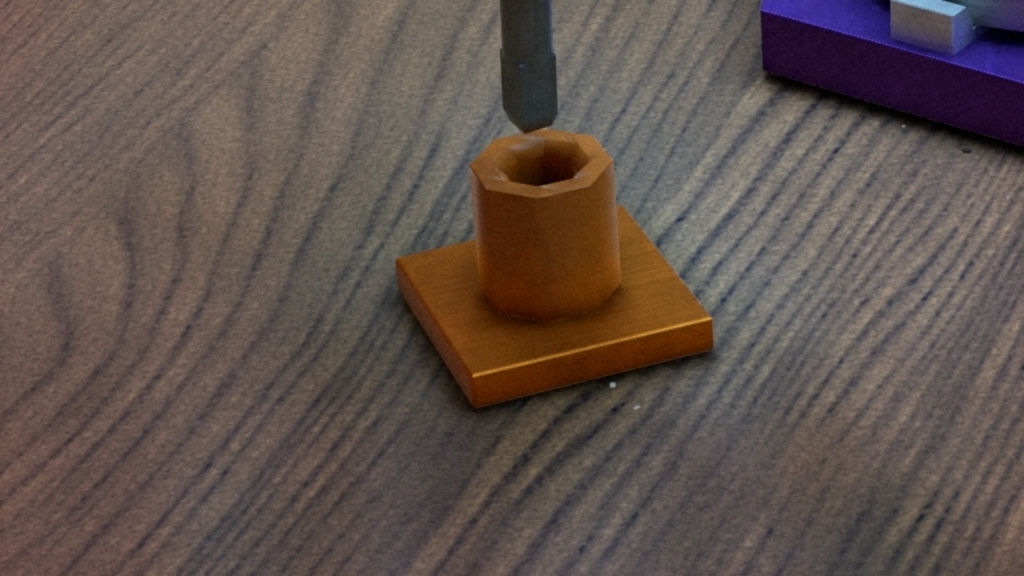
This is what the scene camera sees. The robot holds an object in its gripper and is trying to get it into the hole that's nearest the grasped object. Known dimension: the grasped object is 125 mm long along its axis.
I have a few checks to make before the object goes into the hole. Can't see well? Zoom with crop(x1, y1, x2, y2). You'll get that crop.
crop(400, 0, 690, 290)
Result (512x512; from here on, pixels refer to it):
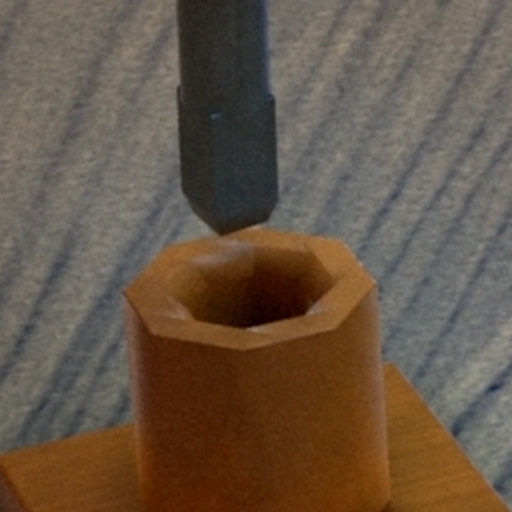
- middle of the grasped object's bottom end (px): (231,218)
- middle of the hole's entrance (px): (249,286)
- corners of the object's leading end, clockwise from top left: (187,213), (243,195), (275,223), (218,242)
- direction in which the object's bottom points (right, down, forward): [0.04, 0.83, 0.56]
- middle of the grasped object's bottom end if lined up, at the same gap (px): (242,204)
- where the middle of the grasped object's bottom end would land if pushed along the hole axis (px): (237,300)
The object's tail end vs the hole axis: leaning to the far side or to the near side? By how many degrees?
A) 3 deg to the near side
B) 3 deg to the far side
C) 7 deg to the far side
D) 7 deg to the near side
A
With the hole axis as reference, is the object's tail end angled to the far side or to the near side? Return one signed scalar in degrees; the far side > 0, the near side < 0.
-3
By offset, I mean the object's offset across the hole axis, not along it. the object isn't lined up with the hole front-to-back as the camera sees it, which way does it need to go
back, away from the camera
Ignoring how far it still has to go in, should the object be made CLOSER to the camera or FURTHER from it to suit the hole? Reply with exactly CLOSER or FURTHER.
FURTHER
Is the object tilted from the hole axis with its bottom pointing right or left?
left
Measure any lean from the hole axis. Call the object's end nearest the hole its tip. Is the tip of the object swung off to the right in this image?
No.
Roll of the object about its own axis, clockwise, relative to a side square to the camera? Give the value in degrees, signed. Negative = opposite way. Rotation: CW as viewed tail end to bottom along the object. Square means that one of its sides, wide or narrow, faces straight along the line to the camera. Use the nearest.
-28
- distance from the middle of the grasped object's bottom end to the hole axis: 3.4 mm
